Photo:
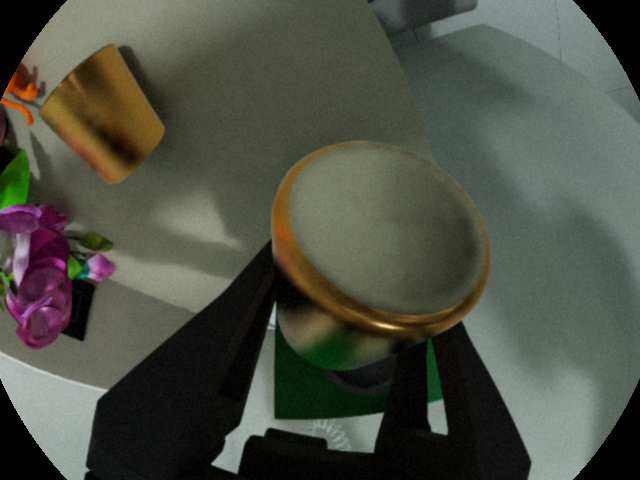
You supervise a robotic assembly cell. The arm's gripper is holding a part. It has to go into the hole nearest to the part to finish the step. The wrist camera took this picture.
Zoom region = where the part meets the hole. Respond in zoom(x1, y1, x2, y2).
zoom(120, 160, 400, 440)
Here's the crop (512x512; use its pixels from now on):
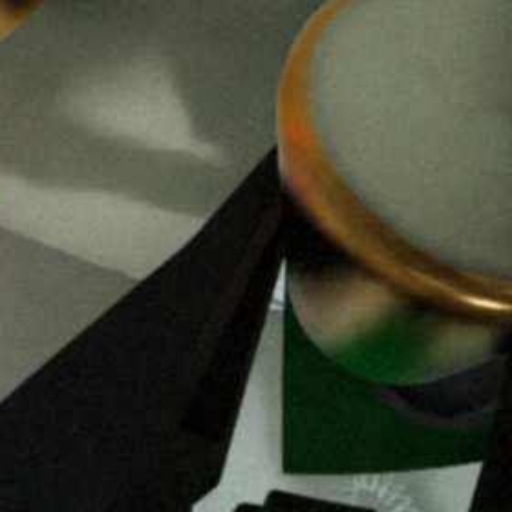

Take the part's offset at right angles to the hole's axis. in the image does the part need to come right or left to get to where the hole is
right

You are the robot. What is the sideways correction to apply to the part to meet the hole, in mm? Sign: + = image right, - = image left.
+22.8 mm

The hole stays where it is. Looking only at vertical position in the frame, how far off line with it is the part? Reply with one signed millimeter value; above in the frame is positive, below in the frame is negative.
+8.4 mm

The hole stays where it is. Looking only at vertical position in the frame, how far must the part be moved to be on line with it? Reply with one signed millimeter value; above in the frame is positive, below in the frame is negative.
-8.4 mm

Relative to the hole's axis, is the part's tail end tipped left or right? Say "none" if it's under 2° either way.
none

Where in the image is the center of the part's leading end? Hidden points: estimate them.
(403, 269)

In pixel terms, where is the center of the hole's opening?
(459, 327)

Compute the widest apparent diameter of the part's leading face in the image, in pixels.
226

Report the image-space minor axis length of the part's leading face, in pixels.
213

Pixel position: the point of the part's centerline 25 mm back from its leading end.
(429, 228)

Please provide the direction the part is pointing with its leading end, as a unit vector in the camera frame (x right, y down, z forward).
[-0.10, 0.54, 0.84]

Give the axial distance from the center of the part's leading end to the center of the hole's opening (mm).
31.1

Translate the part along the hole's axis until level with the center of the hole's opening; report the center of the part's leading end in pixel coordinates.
(382, 300)

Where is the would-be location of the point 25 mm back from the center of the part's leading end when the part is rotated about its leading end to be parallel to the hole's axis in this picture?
(430, 226)
